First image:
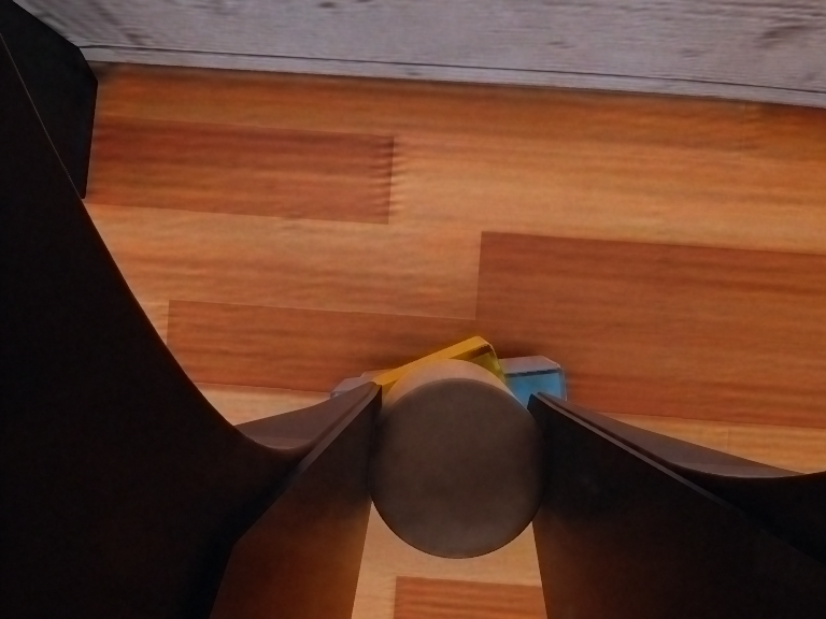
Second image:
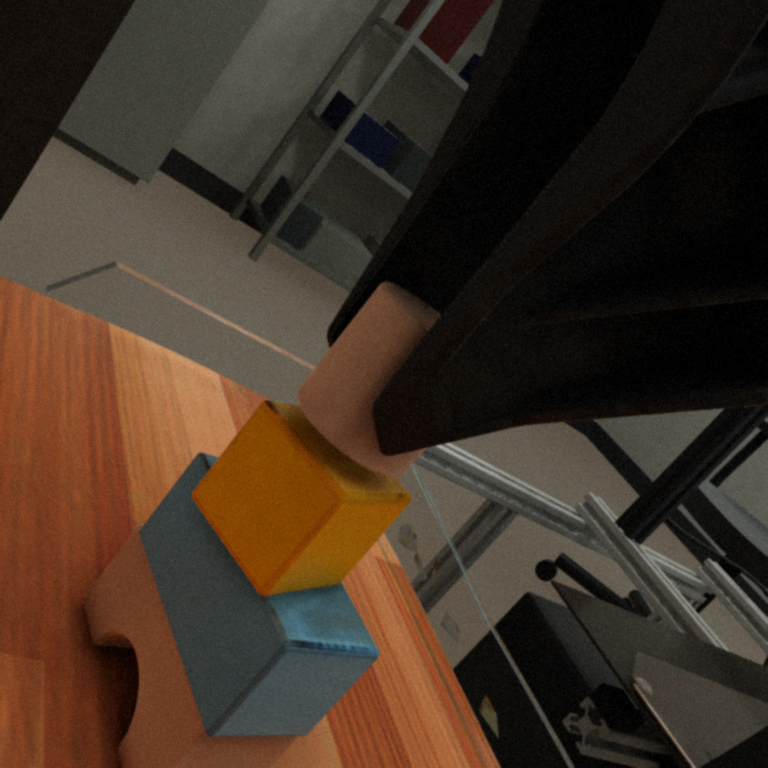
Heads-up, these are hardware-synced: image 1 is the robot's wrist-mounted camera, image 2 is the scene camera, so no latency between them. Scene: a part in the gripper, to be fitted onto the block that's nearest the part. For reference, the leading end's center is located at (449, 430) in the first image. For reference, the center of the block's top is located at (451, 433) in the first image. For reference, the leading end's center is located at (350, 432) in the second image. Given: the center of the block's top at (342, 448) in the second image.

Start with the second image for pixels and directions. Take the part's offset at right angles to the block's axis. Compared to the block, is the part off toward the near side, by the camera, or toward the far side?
Toward the near side, 1.6 mm.
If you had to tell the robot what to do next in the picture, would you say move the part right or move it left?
I'd say move it right.
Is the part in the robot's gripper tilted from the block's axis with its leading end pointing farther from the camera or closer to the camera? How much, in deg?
0.4 deg closer
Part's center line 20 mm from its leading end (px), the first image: (453, 453)
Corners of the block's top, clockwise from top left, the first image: (359, 396), (491, 342), (544, 471), (412, 524)
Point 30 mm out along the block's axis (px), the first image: (458, 470)
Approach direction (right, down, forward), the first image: [0.02, -0.02, 1.00]
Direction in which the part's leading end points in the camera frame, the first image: [0.01, -0.03, 1.00]
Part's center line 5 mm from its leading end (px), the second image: (364, 415)
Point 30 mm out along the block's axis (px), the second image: (428, 343)
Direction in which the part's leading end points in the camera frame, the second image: [-0.61, 0.75, 0.25]
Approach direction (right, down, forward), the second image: [-0.61, 0.75, 0.25]
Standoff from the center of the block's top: 4.7 mm
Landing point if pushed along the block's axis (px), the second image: (337, 448)
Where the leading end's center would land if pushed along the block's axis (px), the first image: (448, 425)
